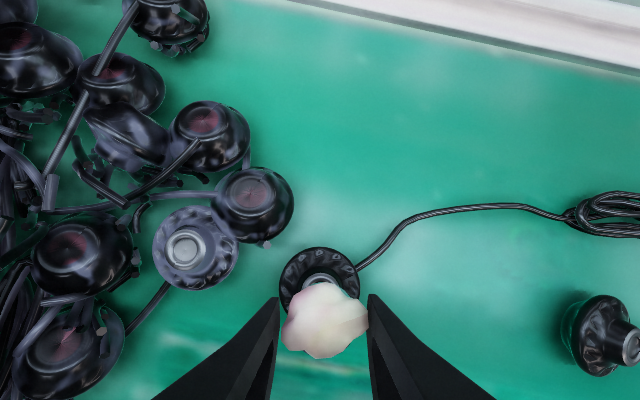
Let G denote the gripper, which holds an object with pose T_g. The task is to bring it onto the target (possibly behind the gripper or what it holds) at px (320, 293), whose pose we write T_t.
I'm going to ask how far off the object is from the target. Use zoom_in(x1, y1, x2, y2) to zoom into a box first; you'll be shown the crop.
zoom_in(270, 250, 390, 370)
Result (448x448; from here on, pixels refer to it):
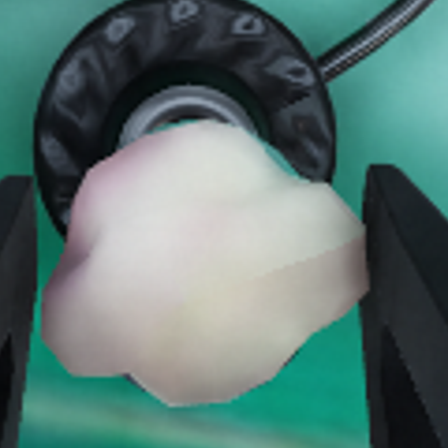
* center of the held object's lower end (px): (198, 241)
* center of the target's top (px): (189, 161)
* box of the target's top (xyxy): [113, 83, 264, 239]
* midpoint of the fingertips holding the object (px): (198, 216)
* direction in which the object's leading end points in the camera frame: [0.03, 0.04, 1.00]
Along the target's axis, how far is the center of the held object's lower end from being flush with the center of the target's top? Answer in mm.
Can't tell exactly when looking along the axis: about 9 to 24 mm. A side view would help.
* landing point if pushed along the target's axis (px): (189, 195)
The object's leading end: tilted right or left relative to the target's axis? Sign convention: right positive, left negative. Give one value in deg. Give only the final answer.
+4
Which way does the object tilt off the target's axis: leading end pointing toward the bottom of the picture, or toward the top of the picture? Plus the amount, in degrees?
up, 4°
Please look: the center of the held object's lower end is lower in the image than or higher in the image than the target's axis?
lower
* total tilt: 6°
